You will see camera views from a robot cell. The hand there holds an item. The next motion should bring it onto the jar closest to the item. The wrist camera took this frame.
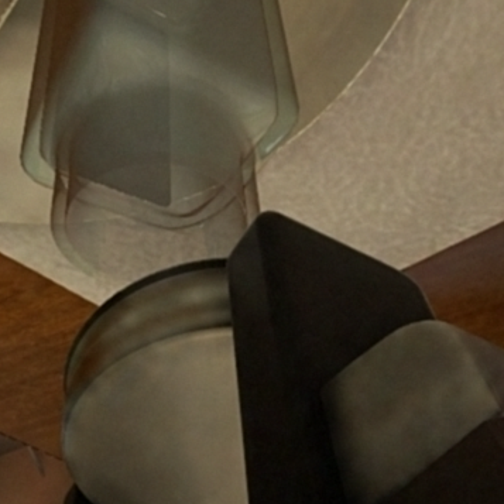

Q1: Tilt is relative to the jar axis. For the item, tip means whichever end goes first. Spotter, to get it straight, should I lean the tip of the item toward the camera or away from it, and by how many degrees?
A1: Toward the camera, 18°
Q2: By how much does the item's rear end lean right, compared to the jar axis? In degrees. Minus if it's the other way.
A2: 0
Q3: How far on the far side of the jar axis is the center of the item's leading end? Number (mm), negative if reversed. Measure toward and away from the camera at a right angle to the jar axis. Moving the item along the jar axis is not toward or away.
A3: -8.7
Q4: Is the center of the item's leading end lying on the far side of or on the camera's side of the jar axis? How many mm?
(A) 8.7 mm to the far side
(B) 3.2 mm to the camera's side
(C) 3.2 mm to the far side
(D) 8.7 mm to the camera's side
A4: D
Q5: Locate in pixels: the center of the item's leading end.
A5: (226,388)
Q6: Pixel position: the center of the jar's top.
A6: (156,231)
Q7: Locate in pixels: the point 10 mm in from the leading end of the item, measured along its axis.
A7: (232,446)
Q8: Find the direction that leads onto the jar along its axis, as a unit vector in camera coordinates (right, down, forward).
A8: [-0.04, -0.84, 0.54]
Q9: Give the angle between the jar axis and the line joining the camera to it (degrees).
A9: 49°
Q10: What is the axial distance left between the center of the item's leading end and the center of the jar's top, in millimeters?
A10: 35.9 mm
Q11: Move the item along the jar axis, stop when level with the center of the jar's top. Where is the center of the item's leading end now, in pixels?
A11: (212,195)
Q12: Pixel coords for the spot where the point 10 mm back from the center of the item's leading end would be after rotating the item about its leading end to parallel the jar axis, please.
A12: (231,459)
